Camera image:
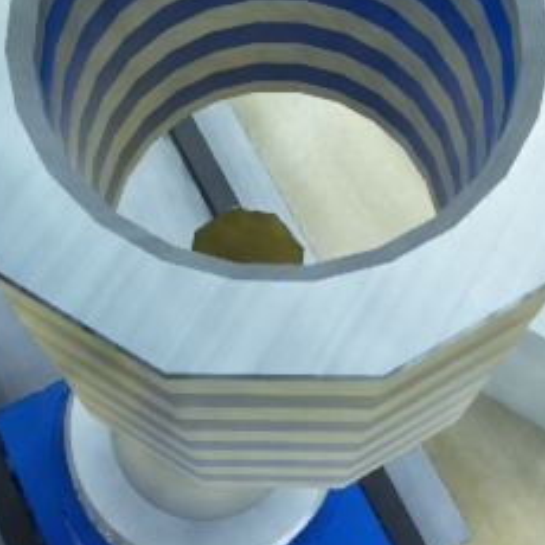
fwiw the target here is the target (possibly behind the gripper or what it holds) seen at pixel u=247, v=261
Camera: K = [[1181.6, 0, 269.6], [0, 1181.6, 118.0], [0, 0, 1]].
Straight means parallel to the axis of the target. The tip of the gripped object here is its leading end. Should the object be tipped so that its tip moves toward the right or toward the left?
Its tip should move toward the left.
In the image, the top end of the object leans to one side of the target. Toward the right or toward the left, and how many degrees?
Toward the left, 6°
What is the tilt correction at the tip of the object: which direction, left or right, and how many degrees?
Left, 6°
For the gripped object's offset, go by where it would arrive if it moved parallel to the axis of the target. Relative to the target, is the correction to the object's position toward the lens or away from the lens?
Toward the lens
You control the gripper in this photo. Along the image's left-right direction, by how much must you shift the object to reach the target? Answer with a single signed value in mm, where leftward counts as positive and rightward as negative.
+2.3 mm
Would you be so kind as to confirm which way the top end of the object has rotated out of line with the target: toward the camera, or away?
Toward
